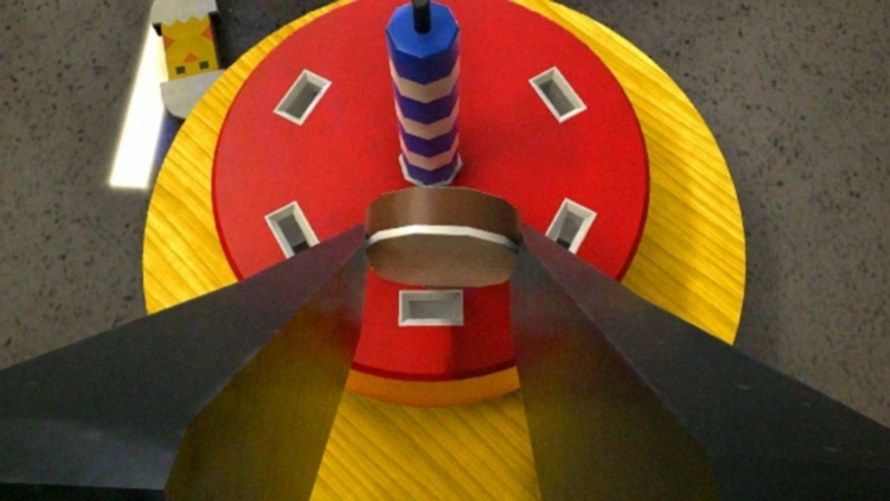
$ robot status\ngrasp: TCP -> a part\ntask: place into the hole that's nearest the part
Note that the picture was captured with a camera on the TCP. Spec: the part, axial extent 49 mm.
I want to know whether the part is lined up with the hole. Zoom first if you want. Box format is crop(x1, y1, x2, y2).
crop(380, 210, 520, 350)
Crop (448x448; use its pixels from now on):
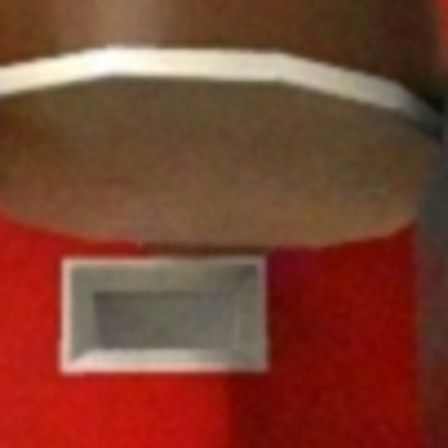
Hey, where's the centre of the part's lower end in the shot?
(208, 244)
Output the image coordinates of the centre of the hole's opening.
(164, 314)
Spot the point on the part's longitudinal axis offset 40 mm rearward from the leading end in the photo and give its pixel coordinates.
(199, 59)
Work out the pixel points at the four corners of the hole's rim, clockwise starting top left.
(77, 273), (249, 272), (251, 355), (77, 357)
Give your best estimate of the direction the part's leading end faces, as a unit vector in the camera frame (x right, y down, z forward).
[0.01, 0.29, 0.96]
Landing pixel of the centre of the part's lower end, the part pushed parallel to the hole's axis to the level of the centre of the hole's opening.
(208, 251)
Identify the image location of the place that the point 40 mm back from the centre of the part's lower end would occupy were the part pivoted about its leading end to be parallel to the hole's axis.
(206, 4)
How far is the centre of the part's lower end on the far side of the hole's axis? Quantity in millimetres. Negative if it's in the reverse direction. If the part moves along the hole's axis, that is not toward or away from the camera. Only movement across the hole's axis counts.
4
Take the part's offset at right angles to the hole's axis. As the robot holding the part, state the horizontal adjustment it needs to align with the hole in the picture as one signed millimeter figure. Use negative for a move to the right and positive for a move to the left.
+3 mm
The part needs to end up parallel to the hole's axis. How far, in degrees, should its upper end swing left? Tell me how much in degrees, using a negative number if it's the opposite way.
-0.7
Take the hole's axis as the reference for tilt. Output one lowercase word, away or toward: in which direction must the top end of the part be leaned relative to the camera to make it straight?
away
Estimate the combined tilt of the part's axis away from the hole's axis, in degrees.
4.4 degrees
